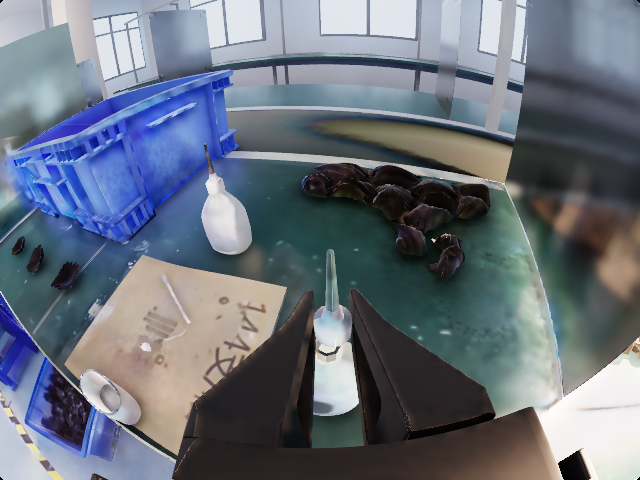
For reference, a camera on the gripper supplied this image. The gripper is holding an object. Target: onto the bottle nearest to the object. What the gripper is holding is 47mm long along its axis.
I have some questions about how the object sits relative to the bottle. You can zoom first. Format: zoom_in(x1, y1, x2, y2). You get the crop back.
zoom_in(240, 230, 380, 370)
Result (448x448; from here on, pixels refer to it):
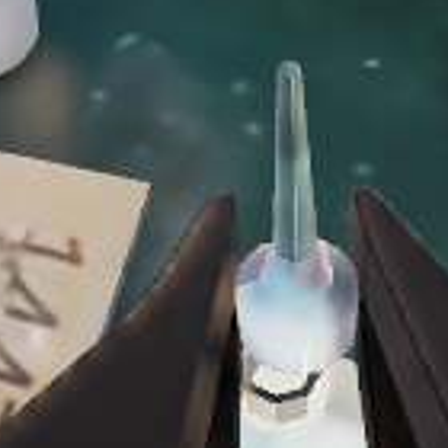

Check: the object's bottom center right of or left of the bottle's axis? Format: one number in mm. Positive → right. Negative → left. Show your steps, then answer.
Bottom at [297, 324], bottle at [279, 364]
Gap along the axis ≈ 7.2 mm
Pushed straight on, it lands at [297, 348]
Its miss has a component of 18.0 px right
Scale that way ≈ 7.11 px/mm
Offset = 18.0 / 7.11 = 2.5 mm
So: 2.5

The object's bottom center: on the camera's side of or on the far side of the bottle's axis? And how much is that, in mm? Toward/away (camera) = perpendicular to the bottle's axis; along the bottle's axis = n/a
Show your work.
Bottom at [297, 324], bottle at [279, 364]
Gap along the axis ≈ 7.2 mm
Pushed straight on, it lands at [297, 348]
Its miss has a component of 16.0 px away from the camera
Scale that way ≈ 6.19 px/mm
Offset = 16.0 / 6.19 = 2.6 mm
So: 2.6 mm to the far side

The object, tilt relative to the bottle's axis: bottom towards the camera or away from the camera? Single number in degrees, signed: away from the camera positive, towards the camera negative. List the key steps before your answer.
Bottom at [297, 324]
30 mm back along its center line: [292, 181]
If it were straight, that would be at [299, 188]
The difference has a component of 7.4 px away from the camera
At about 7.18 px/mm, that's 7.4 / 7.18 = 1.0 mm
Its top leans asin(1.0 / 30) = 2° that way, so its bottom points towards the camera
So: -2
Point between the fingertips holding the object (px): [293, 225]
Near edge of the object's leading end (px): [298, 377]
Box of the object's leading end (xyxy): [237, 275, 358, 376]
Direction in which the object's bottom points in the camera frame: [0.05, 0.77, 0.64]
